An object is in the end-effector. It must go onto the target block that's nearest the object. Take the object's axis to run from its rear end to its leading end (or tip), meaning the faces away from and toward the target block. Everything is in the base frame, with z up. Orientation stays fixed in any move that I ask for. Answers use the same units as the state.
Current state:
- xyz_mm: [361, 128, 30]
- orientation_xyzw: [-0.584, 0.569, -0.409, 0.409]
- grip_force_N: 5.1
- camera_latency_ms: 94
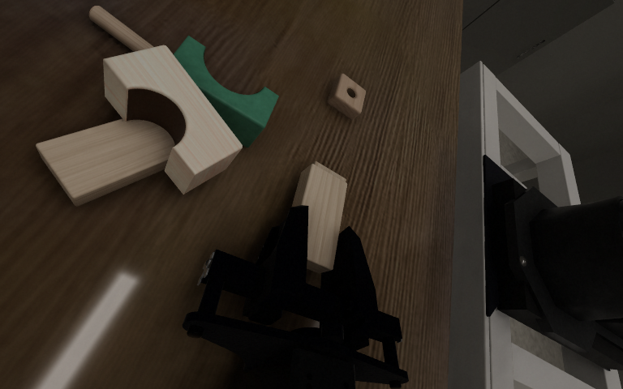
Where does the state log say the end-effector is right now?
[361, 128, 30]
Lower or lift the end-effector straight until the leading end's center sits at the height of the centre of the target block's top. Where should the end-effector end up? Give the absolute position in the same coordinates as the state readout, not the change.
[361, 128, 25]
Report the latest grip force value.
5.1 N
